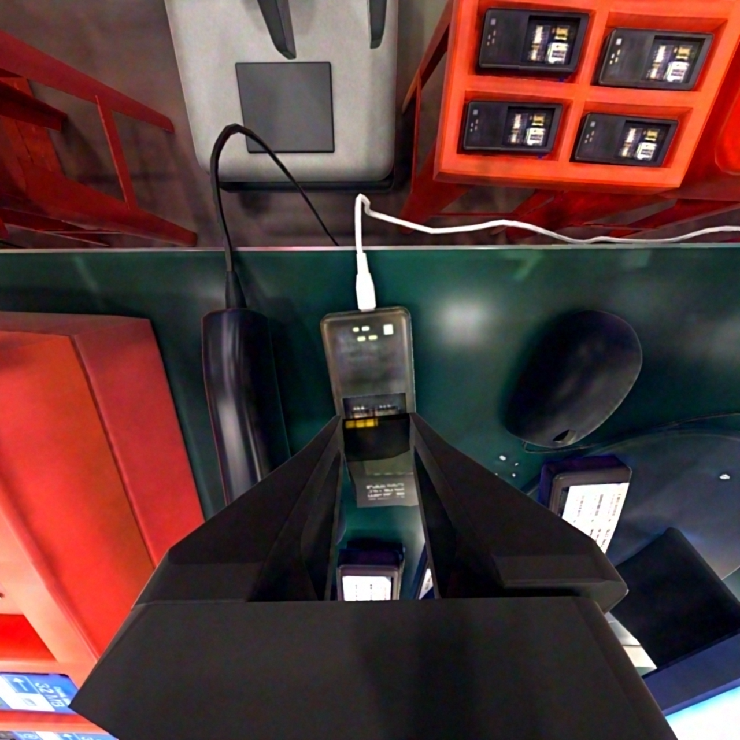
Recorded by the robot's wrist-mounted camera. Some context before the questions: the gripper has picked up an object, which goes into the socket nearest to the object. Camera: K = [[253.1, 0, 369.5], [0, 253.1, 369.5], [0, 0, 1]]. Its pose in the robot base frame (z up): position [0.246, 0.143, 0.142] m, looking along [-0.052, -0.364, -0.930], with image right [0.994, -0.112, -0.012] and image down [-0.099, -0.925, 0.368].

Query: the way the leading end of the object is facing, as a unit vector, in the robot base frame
[0.01, 0.11, -0.99]
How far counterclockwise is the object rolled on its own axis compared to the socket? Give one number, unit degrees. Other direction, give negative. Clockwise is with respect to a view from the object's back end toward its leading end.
+1
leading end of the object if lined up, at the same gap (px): (379, 463)
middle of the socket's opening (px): (378, 435)
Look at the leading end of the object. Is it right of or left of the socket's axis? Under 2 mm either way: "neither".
neither
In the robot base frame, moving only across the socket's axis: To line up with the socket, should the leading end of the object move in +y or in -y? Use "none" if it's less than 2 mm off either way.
-y
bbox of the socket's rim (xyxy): [341, 391, 411, 473]
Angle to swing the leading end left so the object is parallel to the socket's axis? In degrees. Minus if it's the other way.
0
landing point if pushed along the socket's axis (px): (379, 429)
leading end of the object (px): (380, 456)
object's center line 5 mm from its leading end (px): (380, 464)
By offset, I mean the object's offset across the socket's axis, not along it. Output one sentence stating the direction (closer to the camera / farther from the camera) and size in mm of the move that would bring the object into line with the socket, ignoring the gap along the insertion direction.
Move it 4.9 mm farther from the camera.
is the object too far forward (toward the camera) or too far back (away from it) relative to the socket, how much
too far forward, 4.9 mm
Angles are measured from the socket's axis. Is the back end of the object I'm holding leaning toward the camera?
No.
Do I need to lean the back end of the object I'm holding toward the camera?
Yes.
